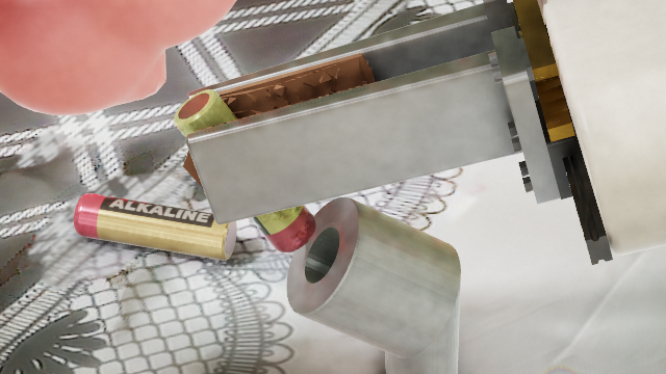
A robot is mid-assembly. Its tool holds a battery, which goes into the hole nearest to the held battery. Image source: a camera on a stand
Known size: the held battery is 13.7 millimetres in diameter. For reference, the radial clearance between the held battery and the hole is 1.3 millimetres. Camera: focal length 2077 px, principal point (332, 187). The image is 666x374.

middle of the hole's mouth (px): (322, 255)
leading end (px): (300, 240)
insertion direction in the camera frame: [0.81, 0.38, 0.44]
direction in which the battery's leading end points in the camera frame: [0.55, 0.71, 0.44]
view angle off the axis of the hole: 63°
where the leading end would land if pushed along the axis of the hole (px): (321, 249)
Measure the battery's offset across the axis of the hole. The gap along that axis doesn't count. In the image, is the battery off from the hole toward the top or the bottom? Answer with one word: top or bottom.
top
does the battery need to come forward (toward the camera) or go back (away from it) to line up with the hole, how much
forward, 2 mm
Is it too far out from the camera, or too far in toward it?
Too far out from the camera, 2 mm.
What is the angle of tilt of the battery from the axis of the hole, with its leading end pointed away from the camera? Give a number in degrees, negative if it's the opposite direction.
4
